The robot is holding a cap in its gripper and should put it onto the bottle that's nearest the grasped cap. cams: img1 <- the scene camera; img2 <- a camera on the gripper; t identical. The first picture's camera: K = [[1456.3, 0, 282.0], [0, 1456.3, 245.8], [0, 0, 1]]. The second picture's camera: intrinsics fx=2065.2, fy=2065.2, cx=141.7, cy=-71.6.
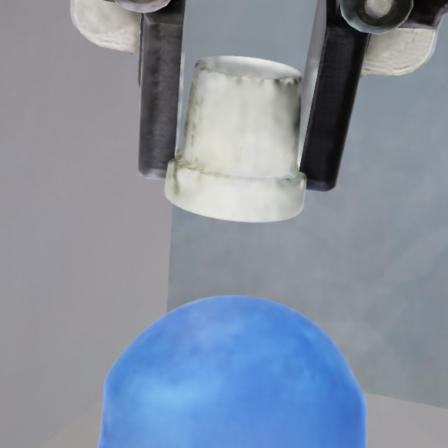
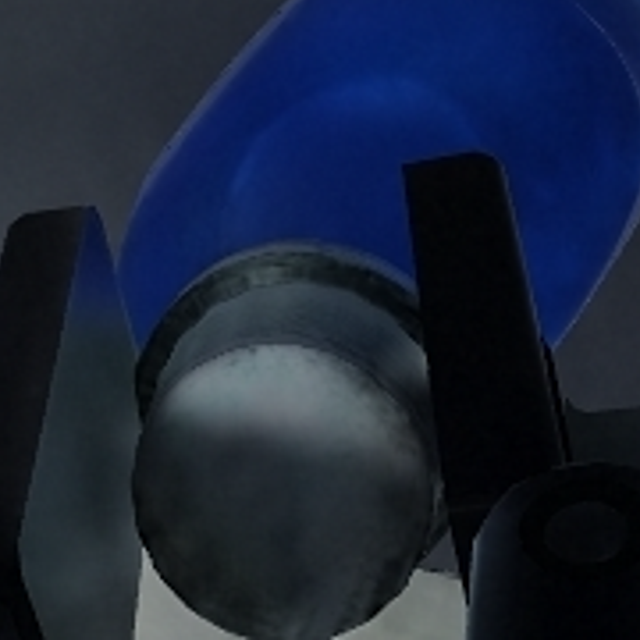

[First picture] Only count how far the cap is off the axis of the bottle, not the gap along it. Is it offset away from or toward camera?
Toward
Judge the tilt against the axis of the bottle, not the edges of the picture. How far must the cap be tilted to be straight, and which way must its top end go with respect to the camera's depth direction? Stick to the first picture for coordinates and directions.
2 degrees, top end away from the camera
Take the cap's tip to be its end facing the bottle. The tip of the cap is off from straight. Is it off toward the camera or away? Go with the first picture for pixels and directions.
away
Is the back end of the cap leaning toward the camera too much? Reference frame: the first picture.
Yes
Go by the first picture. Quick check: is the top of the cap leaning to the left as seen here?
No.
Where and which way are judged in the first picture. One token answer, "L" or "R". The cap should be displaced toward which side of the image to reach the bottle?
R
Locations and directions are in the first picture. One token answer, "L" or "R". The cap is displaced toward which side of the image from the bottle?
L
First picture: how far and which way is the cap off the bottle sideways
1 mm left
